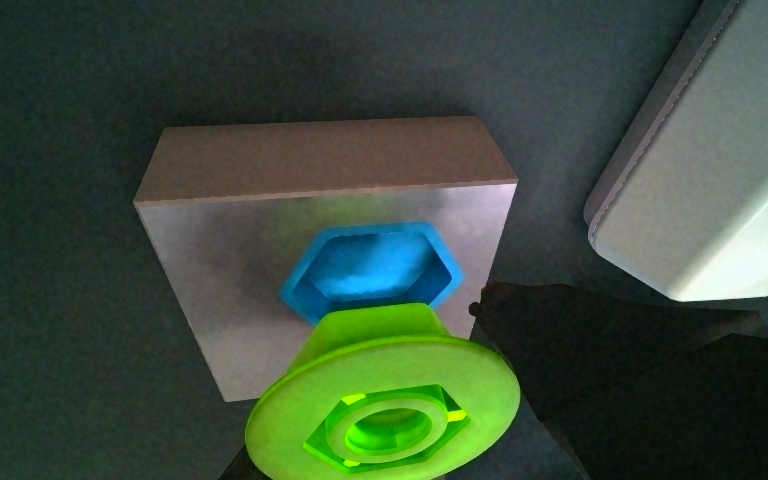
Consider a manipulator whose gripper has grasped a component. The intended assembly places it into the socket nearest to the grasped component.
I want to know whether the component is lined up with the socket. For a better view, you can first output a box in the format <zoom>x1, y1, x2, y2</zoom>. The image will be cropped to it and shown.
<zoom>240, 150, 550, 460</zoom>
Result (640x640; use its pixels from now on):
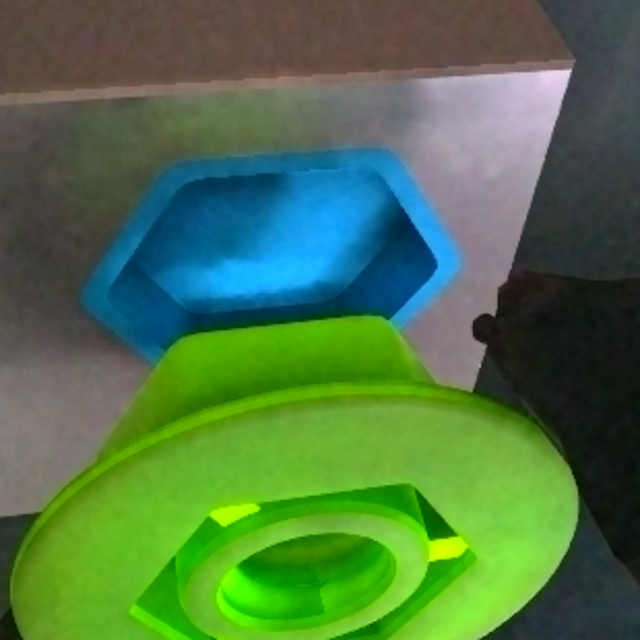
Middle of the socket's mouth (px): (276, 282)
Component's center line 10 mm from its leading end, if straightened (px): (300, 564)
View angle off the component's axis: 54°
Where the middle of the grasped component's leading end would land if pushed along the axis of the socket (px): (258, 299)
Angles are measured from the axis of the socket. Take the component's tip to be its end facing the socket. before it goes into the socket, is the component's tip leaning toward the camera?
no
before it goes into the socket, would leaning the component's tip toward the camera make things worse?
no
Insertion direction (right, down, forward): [-0.15, -0.68, 0.71]
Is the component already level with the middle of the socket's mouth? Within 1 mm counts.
No
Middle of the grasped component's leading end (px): (279, 432)
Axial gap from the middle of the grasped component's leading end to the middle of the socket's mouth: 13 mm
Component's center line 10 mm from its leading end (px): (303, 557)
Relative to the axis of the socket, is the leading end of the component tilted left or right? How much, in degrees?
1° left
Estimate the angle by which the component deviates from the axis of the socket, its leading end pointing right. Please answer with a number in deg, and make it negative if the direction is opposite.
-1
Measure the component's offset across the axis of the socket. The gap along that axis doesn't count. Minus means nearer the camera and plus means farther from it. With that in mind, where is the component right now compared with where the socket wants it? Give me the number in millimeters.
+2 mm
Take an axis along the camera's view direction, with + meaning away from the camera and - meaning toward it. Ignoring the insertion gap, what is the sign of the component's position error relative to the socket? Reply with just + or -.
+
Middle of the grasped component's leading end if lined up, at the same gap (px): (300, 414)
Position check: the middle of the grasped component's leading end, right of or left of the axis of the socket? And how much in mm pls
2 mm left
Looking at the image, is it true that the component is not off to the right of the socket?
Yes
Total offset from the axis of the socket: 3 mm
